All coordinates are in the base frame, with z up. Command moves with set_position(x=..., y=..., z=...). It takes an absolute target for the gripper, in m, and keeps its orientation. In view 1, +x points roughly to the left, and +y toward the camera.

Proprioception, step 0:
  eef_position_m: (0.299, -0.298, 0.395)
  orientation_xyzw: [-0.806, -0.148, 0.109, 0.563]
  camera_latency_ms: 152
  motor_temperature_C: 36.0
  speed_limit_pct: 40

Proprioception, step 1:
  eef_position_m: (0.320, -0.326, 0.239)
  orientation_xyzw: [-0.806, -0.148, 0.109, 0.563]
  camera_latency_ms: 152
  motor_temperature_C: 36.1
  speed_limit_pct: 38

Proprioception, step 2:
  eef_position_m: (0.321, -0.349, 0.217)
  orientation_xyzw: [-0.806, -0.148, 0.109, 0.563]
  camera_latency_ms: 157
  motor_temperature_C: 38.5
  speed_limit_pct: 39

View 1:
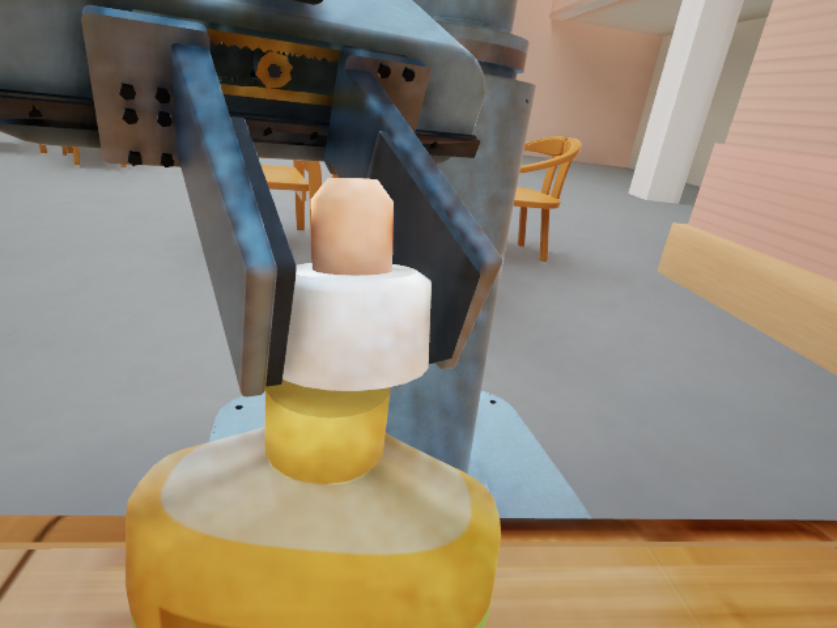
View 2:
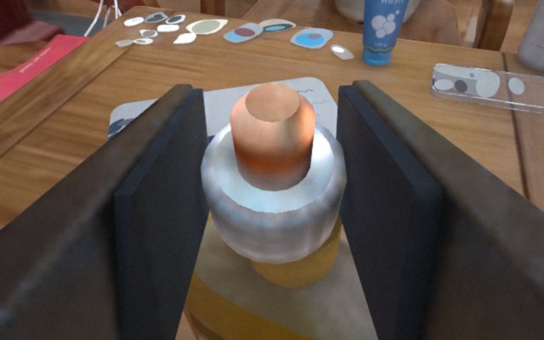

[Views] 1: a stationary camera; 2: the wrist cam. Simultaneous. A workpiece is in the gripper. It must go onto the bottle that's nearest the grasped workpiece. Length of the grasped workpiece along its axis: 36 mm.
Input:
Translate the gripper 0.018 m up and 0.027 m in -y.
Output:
set_position(x=0.321, y=-0.376, z=0.235)
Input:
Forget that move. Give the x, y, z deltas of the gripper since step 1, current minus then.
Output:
(0.001, -0.023, -0.022)
